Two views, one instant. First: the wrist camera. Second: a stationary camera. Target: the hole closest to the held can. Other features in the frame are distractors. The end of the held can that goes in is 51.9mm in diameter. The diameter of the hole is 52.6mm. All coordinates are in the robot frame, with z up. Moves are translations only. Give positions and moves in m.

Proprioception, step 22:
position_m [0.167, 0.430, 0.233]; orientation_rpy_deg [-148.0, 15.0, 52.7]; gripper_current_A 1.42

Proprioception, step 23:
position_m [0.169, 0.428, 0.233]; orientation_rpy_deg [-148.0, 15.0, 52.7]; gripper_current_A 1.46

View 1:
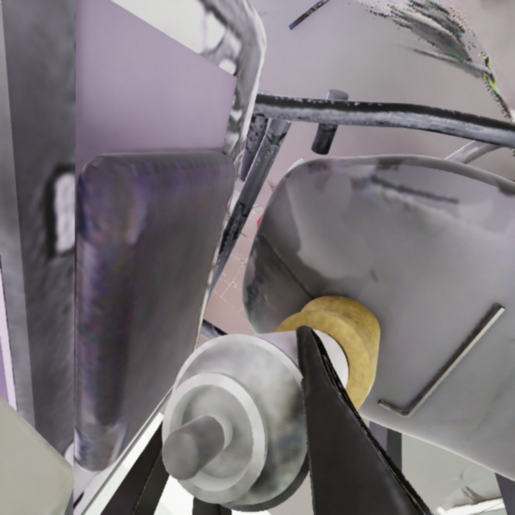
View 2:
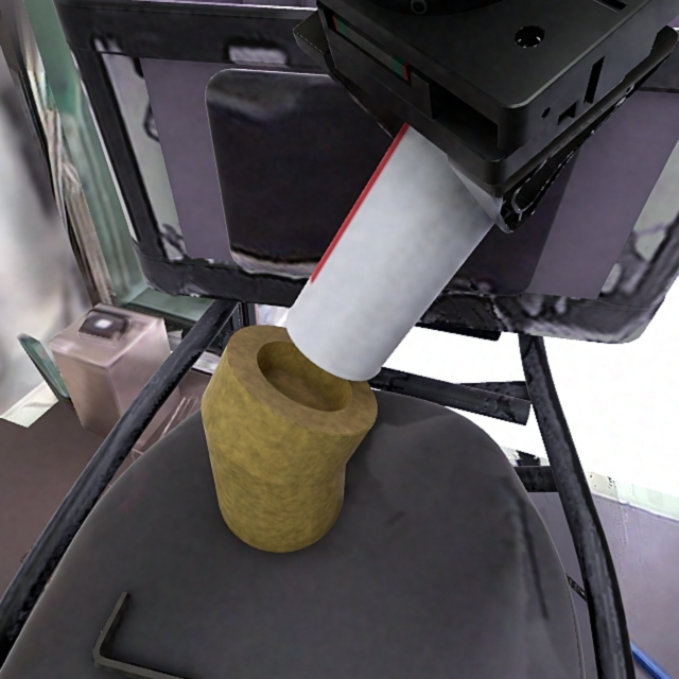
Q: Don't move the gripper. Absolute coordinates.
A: [0.169, 0.428, 0.233]
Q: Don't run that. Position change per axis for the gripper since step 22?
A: [0.002, -0.002, 0.000]
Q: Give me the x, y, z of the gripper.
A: [0.169, 0.428, 0.233]
